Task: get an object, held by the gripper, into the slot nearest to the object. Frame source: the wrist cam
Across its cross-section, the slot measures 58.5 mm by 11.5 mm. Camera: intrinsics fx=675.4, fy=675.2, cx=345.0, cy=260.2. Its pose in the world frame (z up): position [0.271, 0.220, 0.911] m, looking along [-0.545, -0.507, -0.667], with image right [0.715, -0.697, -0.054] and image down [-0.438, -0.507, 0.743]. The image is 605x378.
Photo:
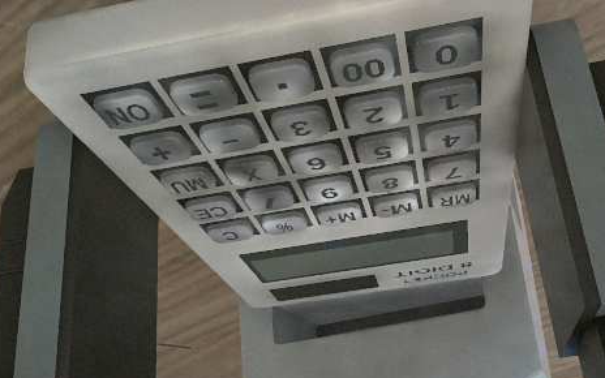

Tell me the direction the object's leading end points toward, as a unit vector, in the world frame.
[-0.53, -0.76, -0.37]

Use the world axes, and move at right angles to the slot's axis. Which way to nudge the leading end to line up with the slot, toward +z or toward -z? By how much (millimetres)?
1.1 mm -z

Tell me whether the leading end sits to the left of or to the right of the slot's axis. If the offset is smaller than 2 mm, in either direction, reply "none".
right

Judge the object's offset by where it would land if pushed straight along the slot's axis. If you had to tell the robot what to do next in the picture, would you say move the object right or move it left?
I'd say move it left.

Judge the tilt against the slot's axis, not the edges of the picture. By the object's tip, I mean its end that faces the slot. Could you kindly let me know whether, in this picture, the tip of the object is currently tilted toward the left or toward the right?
The tip is tilted toward the left.

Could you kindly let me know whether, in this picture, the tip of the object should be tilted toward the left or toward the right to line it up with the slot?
The tip should be tilted toward the right.

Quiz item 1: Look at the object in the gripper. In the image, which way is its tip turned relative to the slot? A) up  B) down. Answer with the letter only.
B

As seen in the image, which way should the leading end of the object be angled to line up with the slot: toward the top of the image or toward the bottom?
top

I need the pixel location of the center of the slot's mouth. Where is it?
(372, 306)

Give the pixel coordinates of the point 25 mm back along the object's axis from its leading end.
(353, 232)

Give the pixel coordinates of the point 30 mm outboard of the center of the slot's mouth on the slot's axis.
(331, 279)

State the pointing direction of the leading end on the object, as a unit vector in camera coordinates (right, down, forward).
[0.17, 0.35, 0.92]

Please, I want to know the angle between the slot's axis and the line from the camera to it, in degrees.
21.5

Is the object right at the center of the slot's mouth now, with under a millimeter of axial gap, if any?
no

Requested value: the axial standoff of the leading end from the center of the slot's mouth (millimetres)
30.0

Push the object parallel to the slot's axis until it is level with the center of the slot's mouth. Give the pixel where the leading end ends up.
(407, 304)

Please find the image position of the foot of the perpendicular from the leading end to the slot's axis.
(331, 279)
